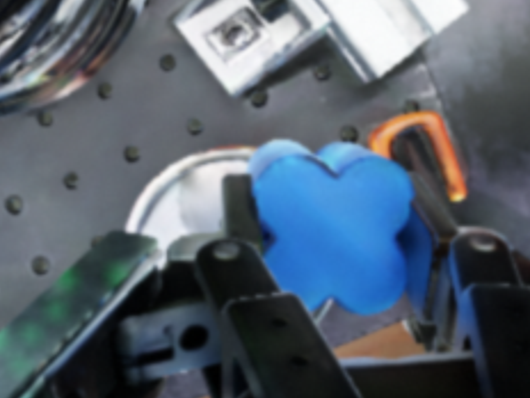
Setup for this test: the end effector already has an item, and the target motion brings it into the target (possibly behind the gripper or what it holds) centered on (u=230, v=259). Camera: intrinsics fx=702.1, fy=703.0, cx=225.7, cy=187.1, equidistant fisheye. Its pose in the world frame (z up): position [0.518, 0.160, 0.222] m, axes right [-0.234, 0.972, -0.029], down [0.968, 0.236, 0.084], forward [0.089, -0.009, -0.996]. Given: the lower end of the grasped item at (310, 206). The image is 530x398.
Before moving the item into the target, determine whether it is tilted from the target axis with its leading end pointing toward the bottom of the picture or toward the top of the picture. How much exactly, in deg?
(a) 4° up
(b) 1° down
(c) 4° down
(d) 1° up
a

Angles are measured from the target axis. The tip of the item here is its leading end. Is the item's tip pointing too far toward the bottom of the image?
No

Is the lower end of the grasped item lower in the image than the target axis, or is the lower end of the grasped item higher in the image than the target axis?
Higher

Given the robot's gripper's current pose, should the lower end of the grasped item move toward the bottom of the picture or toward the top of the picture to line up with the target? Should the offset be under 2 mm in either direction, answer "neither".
Down

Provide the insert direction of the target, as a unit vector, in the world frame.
[0.00, 0.00, -1.00]

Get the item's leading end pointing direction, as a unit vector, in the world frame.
[-0.05, -0.06, -1.00]

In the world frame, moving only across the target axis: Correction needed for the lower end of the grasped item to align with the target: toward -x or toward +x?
+x

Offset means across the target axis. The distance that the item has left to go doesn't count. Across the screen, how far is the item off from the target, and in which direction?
22.4 mm to the right

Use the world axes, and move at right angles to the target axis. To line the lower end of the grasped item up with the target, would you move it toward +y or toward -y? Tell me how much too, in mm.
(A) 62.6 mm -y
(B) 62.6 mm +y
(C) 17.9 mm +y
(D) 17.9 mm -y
D
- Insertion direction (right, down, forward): [0.03, -0.08, 1.00]

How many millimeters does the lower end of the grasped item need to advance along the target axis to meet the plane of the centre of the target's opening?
Can't tell exactly from nearly end-on: roughly 0 to 17 mm. A side view would help.
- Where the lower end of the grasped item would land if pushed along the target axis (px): (308, 203)
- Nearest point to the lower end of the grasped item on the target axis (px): (230, 264)
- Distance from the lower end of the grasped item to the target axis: 27.8 mm
